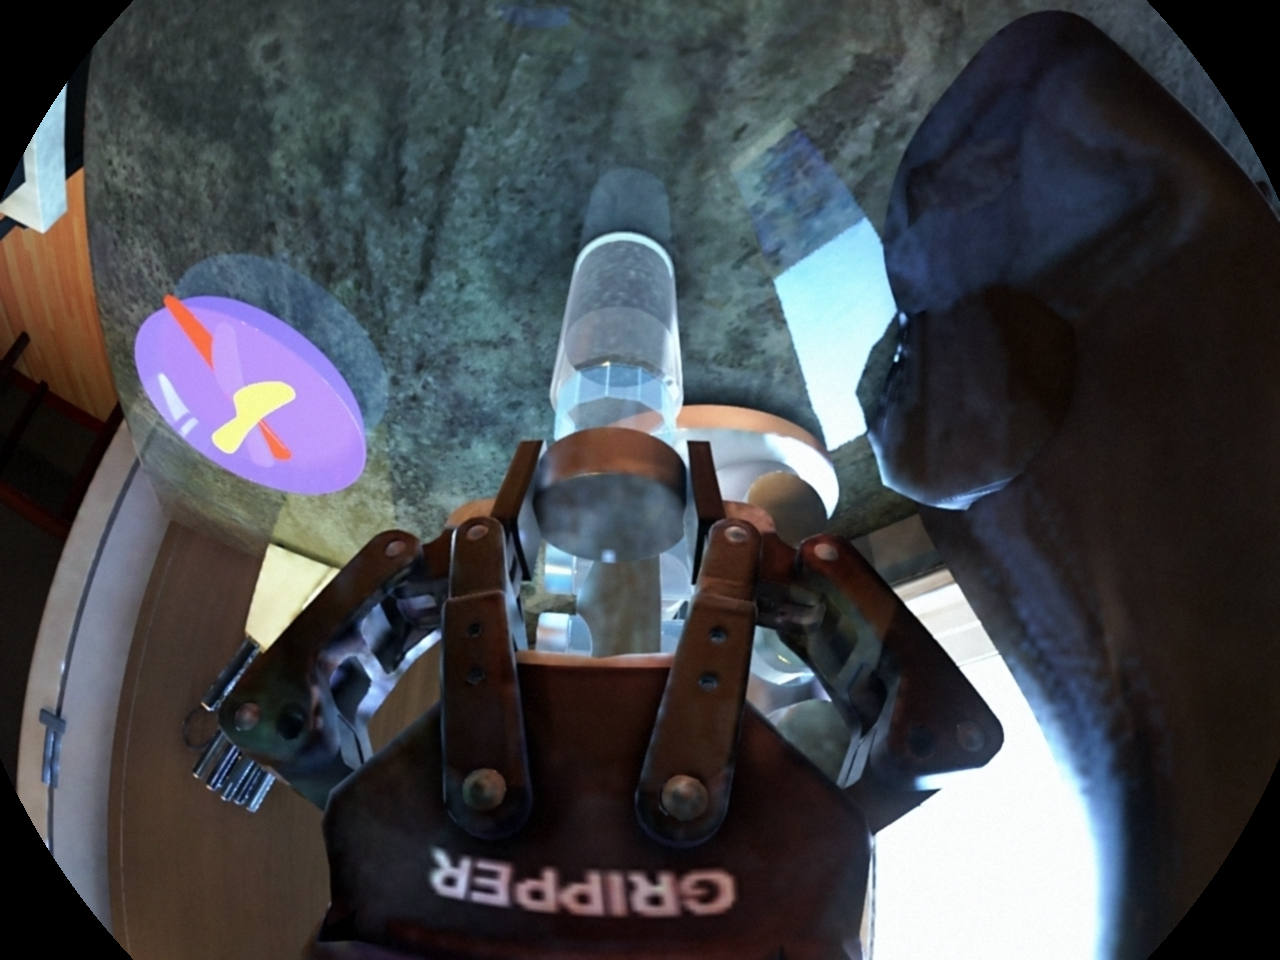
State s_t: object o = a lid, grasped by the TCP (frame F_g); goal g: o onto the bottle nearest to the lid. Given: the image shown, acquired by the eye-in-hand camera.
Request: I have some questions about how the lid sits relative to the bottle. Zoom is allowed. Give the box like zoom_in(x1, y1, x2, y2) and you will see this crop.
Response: zoom_in(470, 360, 720, 610)
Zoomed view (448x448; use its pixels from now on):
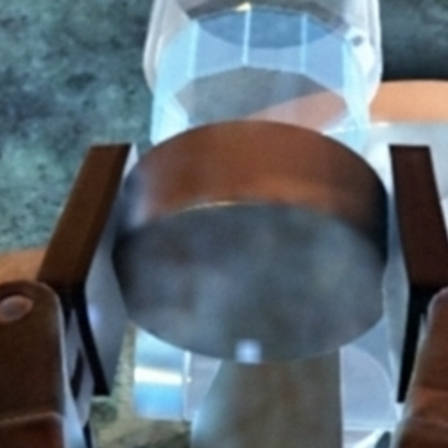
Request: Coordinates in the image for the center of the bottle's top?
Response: [258, 135]
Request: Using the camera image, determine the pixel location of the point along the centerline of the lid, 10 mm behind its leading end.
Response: [252, 264]
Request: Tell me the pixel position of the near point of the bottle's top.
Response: [262, 60]
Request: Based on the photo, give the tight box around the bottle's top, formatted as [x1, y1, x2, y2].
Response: [150, 60, 366, 195]
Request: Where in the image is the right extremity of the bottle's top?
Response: [366, 141]
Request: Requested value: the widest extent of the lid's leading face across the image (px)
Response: 269
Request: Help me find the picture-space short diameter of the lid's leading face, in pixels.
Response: 172
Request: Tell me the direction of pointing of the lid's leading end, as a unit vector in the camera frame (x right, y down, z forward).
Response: [0.00, -0.78, 0.63]
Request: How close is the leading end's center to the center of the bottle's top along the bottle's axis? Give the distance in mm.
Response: 15.3 mm
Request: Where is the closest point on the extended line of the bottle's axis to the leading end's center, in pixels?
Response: [254, 211]
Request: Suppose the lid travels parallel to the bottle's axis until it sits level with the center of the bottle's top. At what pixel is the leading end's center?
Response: [259, 136]
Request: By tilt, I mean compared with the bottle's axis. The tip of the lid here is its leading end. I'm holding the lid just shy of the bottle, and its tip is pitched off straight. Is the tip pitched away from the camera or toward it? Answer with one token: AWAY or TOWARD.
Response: AWAY
